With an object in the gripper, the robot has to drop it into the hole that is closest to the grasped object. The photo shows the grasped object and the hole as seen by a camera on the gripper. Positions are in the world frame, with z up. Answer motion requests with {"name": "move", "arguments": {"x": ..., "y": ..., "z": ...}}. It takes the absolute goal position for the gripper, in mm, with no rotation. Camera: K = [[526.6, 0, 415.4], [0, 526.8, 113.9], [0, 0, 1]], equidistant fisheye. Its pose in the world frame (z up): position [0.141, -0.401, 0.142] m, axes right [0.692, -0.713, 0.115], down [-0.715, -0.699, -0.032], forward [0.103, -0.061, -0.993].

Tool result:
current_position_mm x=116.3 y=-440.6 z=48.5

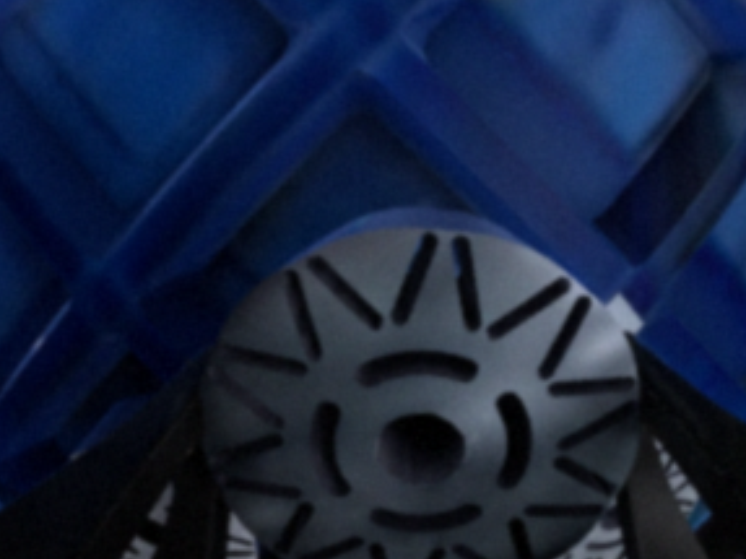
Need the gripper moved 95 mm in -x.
{"name": "move", "arguments": {"x": 21.3, "y": -440.6, "z": 48.5}}
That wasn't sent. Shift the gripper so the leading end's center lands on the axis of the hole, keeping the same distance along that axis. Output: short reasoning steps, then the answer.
Now at x=116.3 y=-440.6 z=48.5
Move by x=-6.2 y=7.5 z=0.0
x: 116.3 - 6.2 = 110.1
y: -440.6 + 7.5 = -433.1
z: 48.5 + 0.0 = 48.5
Final answer: {"name": "move", "arguments": {"x": 110.1, "y": -433.1, "z": 48.5}}
